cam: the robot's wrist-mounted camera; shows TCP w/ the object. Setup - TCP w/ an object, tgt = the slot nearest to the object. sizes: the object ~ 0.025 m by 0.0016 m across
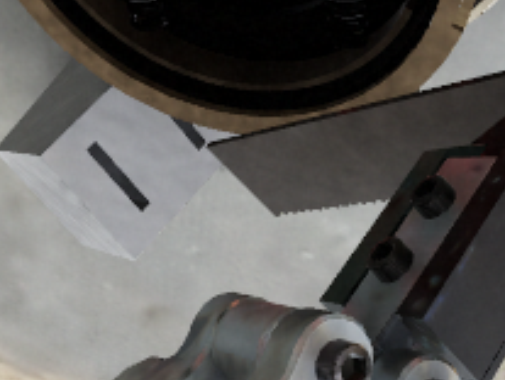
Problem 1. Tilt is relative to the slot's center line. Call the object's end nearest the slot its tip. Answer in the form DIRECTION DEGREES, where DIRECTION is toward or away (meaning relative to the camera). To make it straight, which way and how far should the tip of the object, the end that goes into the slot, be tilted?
away 3.5
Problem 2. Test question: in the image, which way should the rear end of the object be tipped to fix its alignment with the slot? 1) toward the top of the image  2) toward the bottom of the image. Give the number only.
2
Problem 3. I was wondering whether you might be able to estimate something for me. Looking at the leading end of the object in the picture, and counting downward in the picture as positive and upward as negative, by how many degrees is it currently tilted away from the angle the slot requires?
+10.2°
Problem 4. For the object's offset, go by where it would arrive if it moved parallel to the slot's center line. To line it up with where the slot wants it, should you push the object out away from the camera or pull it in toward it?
Push out
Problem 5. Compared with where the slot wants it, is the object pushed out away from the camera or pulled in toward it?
Pulled in
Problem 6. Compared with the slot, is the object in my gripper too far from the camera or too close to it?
It's too close to the camera.
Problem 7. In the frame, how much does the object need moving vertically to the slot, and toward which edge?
3.6 mm, toward the bottom edge
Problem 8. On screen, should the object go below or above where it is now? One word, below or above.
below
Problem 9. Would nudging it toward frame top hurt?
Yes
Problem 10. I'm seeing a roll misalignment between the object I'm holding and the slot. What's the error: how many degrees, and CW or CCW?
4.0° CCW
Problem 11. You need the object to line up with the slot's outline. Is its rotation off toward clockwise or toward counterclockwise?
It's off toward counterclockwise.
